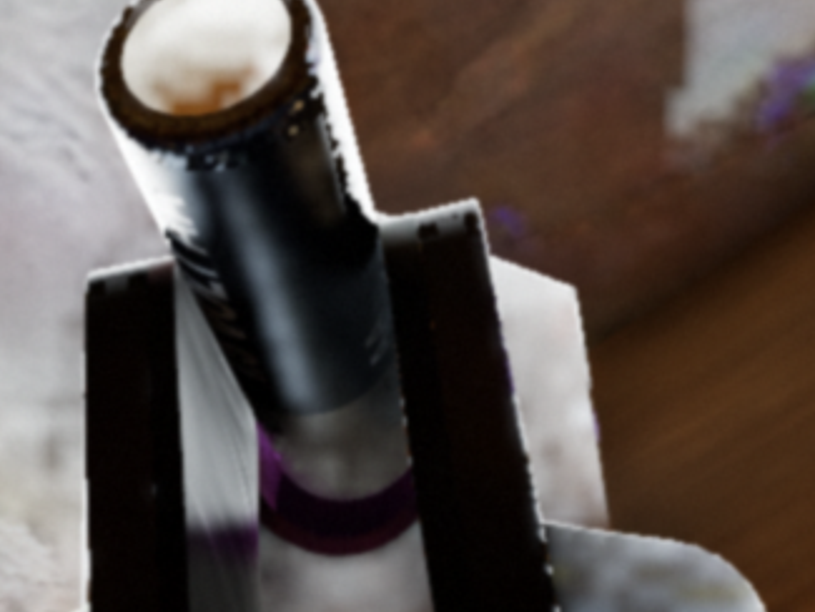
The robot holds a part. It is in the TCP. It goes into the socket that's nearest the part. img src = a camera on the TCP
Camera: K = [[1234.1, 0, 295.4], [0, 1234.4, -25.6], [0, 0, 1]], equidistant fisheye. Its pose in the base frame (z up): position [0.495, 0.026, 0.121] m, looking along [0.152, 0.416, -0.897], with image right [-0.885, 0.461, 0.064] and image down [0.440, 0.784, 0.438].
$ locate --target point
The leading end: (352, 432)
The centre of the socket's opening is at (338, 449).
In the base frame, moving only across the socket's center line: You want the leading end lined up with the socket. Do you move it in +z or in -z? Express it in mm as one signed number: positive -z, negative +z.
-1

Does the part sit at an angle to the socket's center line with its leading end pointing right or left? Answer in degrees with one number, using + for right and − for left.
3

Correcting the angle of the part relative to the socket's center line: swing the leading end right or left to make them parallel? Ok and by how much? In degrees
Left, 3°

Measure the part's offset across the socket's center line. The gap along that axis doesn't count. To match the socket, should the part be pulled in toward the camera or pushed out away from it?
Pulled in

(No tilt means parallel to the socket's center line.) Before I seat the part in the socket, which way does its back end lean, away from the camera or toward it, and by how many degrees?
Away from the camera, by 9 degrees.

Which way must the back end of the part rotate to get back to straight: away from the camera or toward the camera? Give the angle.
Toward the camera, 9°

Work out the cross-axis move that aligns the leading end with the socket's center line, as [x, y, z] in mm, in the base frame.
[1.4, -0.1, 0.8]

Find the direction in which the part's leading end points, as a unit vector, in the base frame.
[0.27, 0.92, -0.28]

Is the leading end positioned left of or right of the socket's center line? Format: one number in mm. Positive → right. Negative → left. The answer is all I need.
1

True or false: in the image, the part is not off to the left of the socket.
True

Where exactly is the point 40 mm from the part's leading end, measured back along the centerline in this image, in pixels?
(263, 150)

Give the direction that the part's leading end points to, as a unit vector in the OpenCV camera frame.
[0.17, 0.72, 0.68]

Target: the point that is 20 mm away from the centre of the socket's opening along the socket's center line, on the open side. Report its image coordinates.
(322, 375)

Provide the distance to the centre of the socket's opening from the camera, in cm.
10.9 cm

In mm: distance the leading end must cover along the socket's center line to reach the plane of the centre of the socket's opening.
2 mm

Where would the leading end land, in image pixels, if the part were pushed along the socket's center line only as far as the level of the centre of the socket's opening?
(352, 437)

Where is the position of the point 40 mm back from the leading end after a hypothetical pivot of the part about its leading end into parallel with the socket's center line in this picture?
(317, 234)
